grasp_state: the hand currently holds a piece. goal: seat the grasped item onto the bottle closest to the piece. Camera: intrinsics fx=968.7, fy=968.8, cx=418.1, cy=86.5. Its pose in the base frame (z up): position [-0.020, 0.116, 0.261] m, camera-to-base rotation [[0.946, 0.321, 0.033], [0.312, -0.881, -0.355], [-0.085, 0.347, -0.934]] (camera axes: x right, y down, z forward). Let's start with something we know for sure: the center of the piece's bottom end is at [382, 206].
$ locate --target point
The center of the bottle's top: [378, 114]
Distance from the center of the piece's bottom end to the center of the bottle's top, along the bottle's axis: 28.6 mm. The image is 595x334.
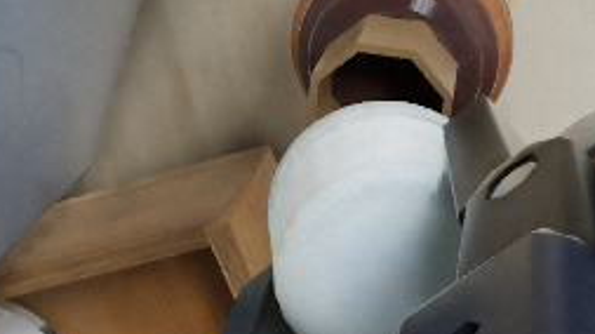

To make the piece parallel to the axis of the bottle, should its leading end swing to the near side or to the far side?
near side

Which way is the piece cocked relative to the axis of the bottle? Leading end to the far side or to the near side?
far side
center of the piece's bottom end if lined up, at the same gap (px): [351, 194]

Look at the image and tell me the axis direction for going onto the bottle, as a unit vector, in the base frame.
[0.00, 0.00, -1.00]
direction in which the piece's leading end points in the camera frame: [-0.11, -0.32, 0.94]

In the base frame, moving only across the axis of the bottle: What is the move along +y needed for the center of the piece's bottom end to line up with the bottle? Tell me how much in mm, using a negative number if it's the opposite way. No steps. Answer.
0.2
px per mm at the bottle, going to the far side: 5.7
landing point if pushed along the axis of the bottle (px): [403, 124]

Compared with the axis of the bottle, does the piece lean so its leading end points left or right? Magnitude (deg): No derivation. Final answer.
left, 11°

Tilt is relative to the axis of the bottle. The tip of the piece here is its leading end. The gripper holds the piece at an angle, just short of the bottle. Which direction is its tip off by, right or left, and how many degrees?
Left, 11 degrees

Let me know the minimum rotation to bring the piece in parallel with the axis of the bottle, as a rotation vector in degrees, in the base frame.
[5, -10, 0]
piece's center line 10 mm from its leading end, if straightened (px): [372, 243]

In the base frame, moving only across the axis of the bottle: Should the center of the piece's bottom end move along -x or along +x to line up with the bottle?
-x
